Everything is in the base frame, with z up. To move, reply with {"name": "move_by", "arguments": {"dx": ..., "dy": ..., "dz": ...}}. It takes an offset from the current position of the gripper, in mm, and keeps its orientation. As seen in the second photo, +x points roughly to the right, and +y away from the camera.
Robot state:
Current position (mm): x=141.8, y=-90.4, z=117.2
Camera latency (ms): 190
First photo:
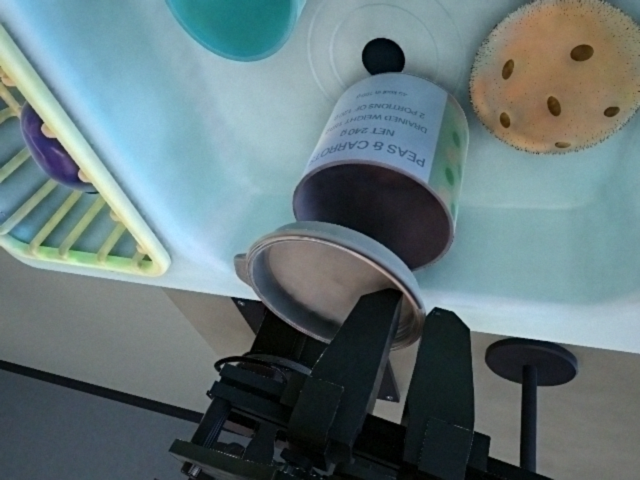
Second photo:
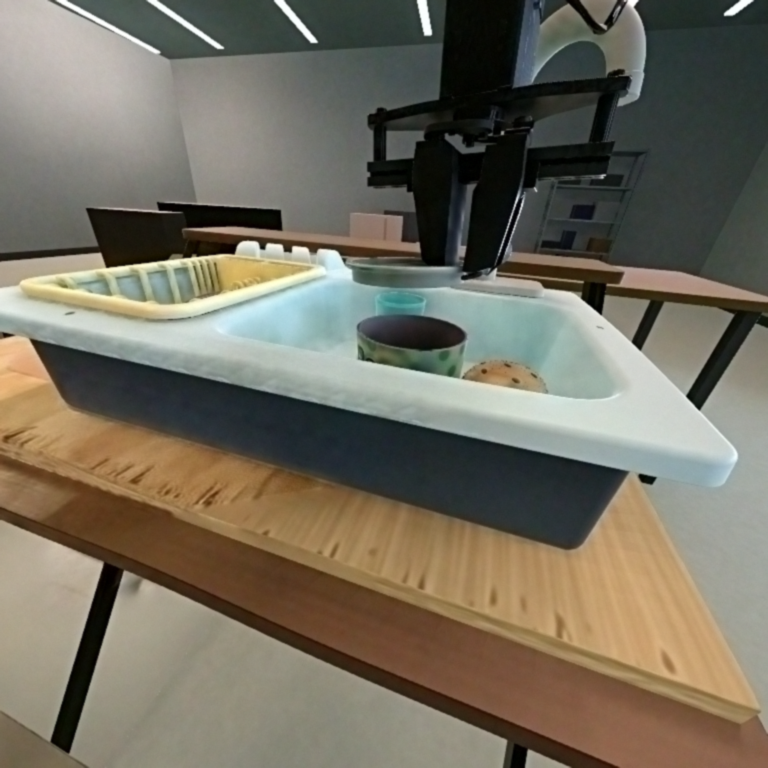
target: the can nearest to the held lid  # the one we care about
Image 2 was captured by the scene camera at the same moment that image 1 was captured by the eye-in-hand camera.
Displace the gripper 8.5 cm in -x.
{"name": "move_by", "arguments": {"dx": -85.0, "dy": 0.0, "dz": 0.0}}
